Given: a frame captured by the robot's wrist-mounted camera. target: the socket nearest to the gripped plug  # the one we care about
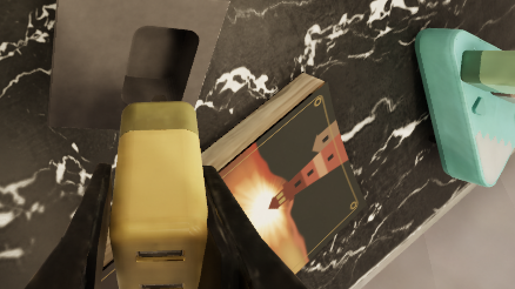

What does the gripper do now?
Tilt the gripped plug's rear end 6 degrees to the right, pivoting on its leading end. Roll it 13 degrees clockwise, as seen from its rear end. Move the gripped plug 2.3 mm to the right and 13.1 mm toward the viewer. Then push it straight in.
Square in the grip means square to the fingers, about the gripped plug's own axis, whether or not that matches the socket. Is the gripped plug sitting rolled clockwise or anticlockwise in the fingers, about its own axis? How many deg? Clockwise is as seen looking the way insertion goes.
6 degrees anticlockwise
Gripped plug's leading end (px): (159, 107)
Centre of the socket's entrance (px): (159, 69)
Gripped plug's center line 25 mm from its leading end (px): (160, 158)
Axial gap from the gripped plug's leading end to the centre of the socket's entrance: 8.4 mm
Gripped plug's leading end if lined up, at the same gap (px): (161, 82)
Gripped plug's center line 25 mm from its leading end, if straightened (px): (167, 157)
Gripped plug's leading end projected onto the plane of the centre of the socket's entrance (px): (157, 93)
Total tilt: 6 degrees
